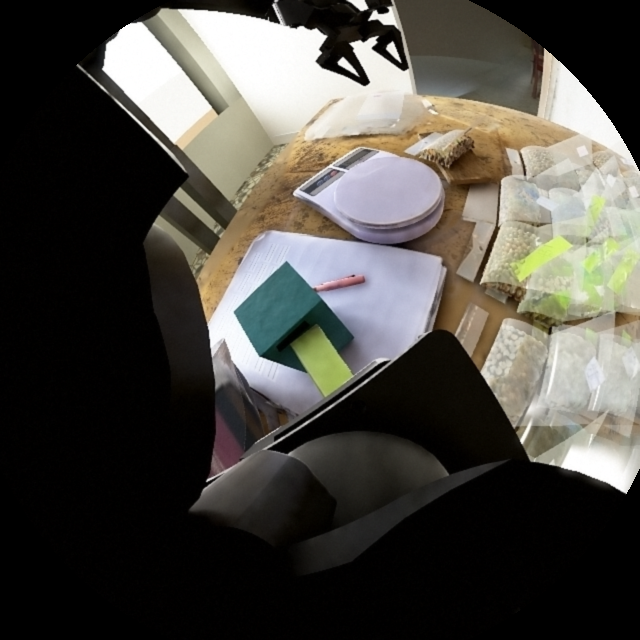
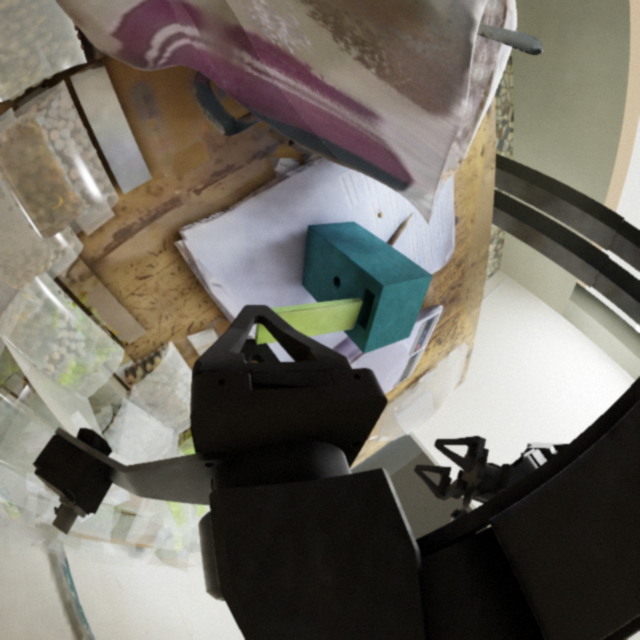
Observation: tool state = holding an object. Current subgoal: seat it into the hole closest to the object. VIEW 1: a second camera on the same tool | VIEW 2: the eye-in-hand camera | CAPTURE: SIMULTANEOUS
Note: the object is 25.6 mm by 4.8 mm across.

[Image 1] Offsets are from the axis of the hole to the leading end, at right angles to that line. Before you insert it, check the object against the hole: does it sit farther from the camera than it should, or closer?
Farther
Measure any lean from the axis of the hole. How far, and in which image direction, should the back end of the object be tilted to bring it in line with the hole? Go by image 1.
4° to the right
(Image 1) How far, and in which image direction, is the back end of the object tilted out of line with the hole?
4° to the left
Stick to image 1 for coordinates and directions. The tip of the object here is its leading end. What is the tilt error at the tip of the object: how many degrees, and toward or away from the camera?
4° toward the camera
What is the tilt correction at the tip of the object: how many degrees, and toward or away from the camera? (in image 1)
4° away from the camera
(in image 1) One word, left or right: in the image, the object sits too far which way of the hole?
right
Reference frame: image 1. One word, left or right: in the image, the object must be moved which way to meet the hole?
left
